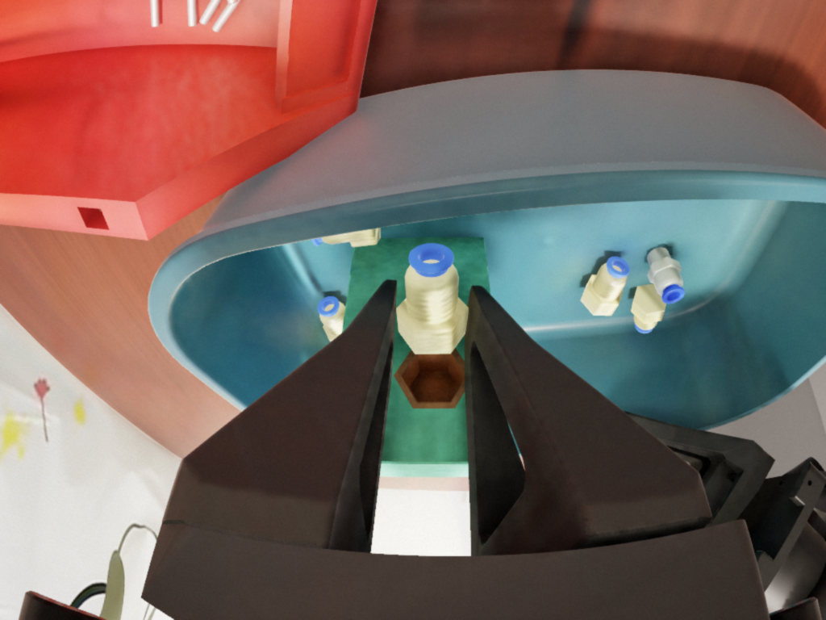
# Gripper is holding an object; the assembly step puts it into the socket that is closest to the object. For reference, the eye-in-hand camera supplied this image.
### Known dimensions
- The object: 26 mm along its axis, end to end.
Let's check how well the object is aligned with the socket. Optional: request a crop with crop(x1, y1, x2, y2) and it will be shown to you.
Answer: crop(260, 250, 520, 510)
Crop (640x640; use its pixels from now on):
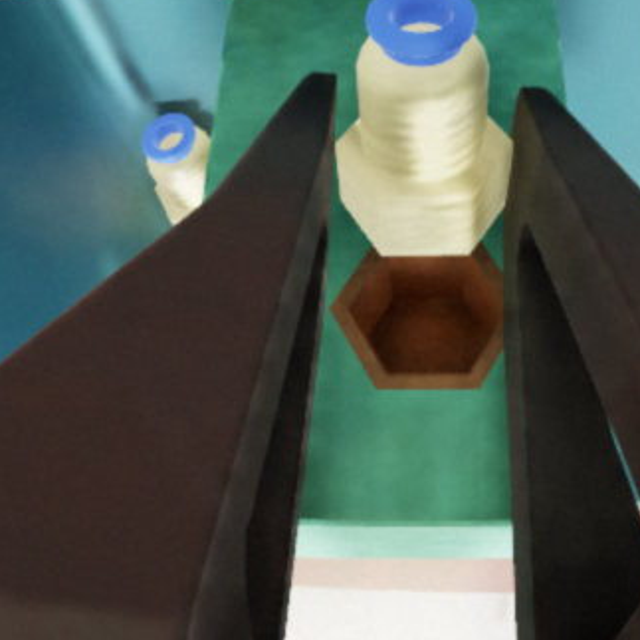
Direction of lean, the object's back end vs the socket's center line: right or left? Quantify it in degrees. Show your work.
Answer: Leading end at [425, 202]
20 mm back along its center line: [422, 60]
If it were straight, that would be at [423, 93]
The difference has a component of 1.0 px left
At about 10.31 px/mm, that's 1.0 / 10.31 = 0.1 mm
Its back end leans asin(0.1 / 20) = 0° that way
Final answer: 0 degrees
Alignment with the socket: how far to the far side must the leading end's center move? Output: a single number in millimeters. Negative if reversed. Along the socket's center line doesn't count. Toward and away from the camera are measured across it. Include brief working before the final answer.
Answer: Leading end at [425, 202], socket at [427, 308]
Gap along the axis ≈ 19.6 mm
Pushed straight in, it lands at [425, 282]
Its miss has a component of 25.9 px to the far side
Scale that way ≈ 7.07 px/mm
Offset = 25.9 / 7.07 = 3.7 mm
Final answer: -3.7
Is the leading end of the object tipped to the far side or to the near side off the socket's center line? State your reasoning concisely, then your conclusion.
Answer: If it were straight, the object would be seen about 31° from end-on
It's seen about 44° from end-on
Its back end leans 44 - 31 = 13° to the far side, so its leading end points to the near side
Final answer: Near side
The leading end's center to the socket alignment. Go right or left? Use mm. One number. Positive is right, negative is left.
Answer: +0.2
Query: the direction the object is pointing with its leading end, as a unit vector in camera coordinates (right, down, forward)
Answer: [0.05, 0.73, 0.68]
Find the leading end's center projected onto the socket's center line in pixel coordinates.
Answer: [427, 231]
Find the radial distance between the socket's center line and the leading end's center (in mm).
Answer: 3.7 mm
